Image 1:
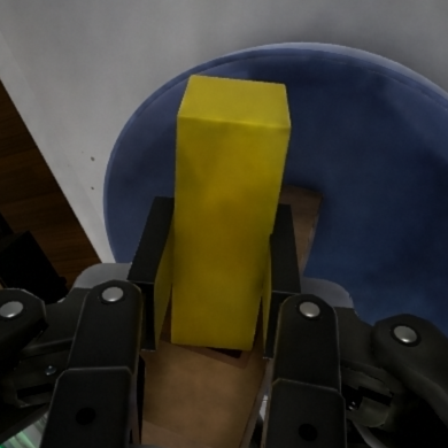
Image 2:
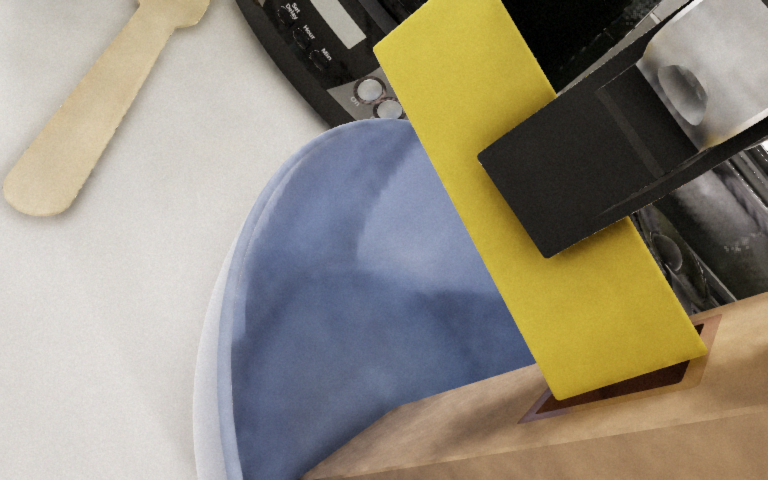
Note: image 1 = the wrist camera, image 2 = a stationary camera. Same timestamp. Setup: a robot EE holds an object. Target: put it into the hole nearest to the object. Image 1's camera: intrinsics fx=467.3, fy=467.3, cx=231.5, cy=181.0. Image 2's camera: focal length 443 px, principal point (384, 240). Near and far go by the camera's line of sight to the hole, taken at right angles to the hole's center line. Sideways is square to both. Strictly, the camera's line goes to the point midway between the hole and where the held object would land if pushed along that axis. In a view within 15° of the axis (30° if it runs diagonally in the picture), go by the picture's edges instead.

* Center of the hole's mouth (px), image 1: (213, 314)
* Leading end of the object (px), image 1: (214, 316)
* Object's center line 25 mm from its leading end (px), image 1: (219, 262)
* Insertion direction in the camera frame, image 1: [-0.09, 0.85, 0.52]
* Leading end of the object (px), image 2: (625, 357)
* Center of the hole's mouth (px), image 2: (620, 368)
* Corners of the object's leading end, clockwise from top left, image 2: (568, 359), (686, 318), (710, 354), (556, 402)
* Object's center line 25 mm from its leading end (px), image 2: (563, 245)
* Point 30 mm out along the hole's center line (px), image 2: (542, 237)
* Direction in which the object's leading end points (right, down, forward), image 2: [0.43, 0.89, -0.16]
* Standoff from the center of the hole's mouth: 1.5 mm
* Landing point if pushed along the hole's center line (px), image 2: (629, 364)
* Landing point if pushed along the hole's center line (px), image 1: (213, 319)

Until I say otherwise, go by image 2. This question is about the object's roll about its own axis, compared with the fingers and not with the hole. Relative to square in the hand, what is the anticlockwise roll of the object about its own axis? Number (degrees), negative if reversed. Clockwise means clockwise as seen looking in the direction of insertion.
0

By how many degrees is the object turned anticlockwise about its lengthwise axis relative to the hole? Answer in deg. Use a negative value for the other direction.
17

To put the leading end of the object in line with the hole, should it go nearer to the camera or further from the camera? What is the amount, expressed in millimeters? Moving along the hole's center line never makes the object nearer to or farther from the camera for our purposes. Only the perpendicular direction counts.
0.1 mm further

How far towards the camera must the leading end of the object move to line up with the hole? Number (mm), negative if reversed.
-0.1

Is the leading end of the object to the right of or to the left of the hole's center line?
Right

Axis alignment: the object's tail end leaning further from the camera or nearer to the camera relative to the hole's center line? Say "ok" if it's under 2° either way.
ok
